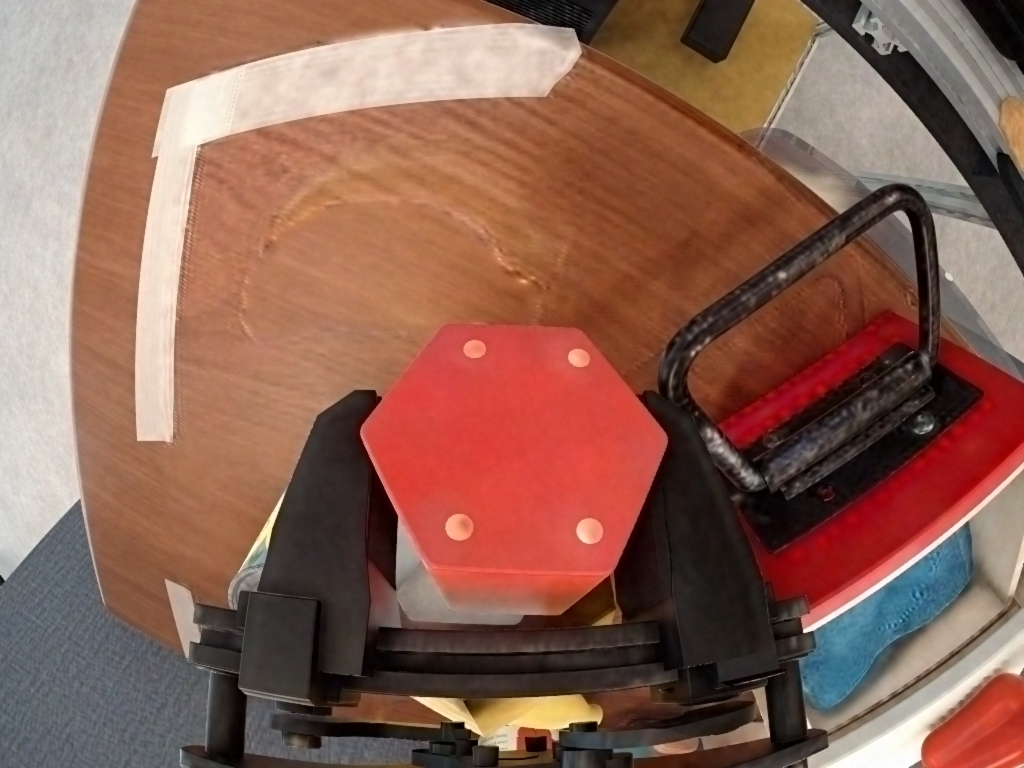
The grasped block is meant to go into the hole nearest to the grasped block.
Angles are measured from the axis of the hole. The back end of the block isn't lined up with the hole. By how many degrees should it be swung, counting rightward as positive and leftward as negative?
-3°
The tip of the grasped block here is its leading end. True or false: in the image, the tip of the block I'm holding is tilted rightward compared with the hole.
False
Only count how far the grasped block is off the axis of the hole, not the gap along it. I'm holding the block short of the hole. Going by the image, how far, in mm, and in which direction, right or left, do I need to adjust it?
8.8 mm, left
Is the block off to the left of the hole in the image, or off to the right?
It's off to the right.
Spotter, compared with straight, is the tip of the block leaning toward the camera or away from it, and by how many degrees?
Away from the camera, 18°
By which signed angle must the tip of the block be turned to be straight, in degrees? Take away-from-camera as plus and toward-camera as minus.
-18°
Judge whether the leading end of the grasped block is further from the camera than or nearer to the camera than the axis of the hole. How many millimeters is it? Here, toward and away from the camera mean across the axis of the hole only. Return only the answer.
Nearer, 2.0 mm
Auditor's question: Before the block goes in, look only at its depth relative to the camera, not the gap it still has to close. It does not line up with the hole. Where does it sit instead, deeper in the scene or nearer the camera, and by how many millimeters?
Nearer the camera, 2.0 mm
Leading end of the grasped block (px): (504, 525)
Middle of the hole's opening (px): (465, 545)
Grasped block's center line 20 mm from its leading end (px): (509, 489)
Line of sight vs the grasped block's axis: 17 deg
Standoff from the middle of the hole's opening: 8.5 mm
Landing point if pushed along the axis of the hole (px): (507, 547)
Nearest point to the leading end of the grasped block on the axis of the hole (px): (460, 523)
